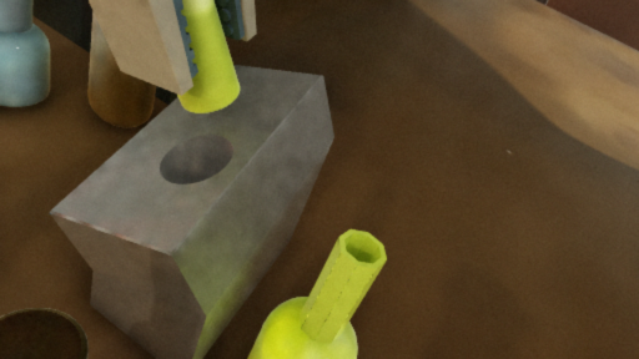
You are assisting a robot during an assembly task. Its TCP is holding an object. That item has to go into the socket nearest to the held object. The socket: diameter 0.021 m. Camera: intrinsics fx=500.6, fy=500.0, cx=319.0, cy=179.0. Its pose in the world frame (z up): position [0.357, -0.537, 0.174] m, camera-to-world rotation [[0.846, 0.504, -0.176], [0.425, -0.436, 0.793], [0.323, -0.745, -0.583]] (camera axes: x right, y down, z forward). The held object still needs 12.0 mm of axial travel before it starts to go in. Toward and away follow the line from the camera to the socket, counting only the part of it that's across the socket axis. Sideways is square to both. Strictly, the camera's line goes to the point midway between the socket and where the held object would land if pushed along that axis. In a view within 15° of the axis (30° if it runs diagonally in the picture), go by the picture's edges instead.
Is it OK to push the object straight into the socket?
Not yet. Shift the object 10 mm left and 8 mm toward the camera. Then slide it straight in.
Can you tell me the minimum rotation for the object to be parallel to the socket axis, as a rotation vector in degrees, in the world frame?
[0, 0, 0]
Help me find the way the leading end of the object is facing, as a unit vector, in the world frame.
[0.38, 0.28, -0.88]
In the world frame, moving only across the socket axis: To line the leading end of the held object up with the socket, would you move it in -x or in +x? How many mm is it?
0 mm
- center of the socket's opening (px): (196, 158)
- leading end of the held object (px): (211, 97)
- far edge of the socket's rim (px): (189, 138)
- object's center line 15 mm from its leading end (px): (194, 48)
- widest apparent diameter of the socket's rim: 77 px
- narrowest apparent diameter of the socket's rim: 44 px
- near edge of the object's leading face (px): (218, 111)
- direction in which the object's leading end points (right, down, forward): [0.16, 0.72, 0.67]
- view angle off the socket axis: 55°
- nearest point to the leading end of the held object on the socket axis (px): (181, 123)
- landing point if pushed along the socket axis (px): (224, 131)
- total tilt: 1°
